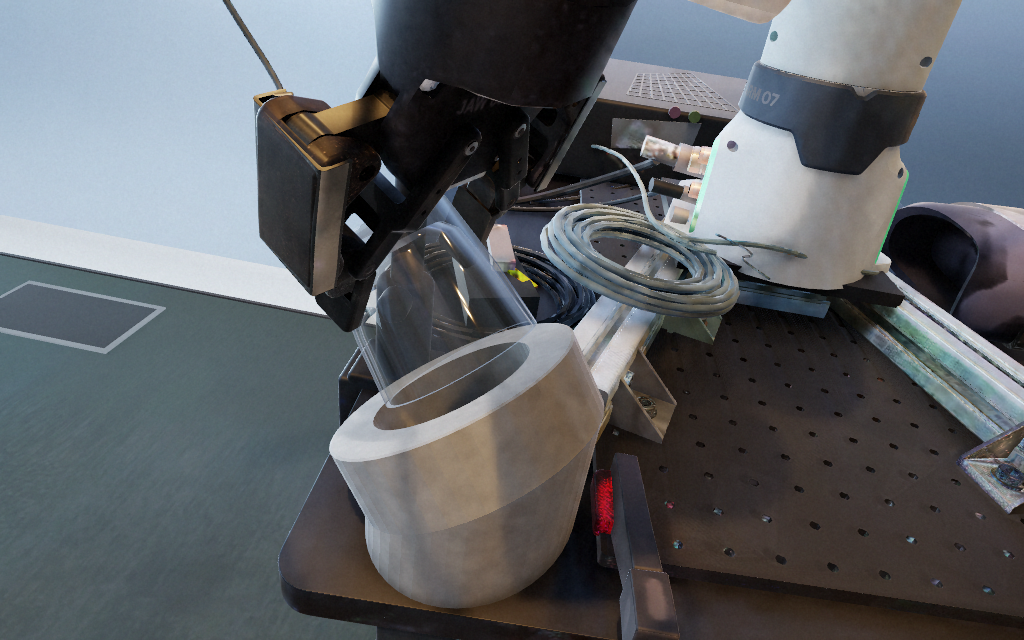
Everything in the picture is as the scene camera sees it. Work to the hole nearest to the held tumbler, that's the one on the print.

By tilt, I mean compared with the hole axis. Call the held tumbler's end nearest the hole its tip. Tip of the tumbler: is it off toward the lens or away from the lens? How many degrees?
Toward the lens, 5.8°
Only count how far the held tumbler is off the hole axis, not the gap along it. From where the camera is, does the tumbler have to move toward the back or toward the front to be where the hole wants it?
back
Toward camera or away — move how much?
11 mm away from the camera.
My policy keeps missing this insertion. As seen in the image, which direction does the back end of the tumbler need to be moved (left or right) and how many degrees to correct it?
Right, 3.4 degrees
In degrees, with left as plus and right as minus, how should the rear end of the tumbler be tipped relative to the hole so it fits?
-3.4°
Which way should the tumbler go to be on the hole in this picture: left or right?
left
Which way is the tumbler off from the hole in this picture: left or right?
right
